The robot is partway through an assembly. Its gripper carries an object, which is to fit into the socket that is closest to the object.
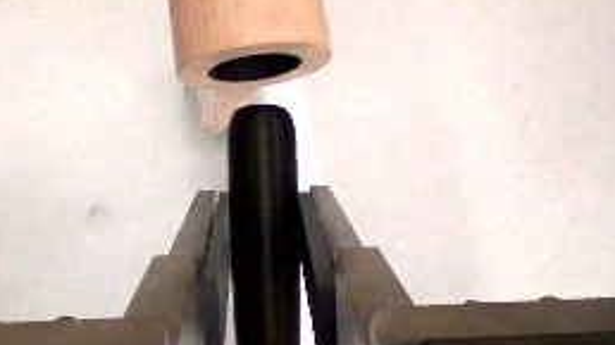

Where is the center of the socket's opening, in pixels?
[255, 68]
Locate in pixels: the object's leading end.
[260, 107]
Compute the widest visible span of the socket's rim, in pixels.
89 px
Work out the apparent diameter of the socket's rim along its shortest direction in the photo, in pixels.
25 px
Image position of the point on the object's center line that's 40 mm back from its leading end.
[266, 293]
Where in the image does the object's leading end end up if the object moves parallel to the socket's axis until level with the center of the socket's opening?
[254, 68]
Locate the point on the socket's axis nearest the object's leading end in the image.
[261, 107]
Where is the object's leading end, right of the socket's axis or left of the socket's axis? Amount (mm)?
left, 0.1 mm
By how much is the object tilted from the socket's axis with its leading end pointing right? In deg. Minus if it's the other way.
+6
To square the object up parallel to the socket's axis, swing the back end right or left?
right
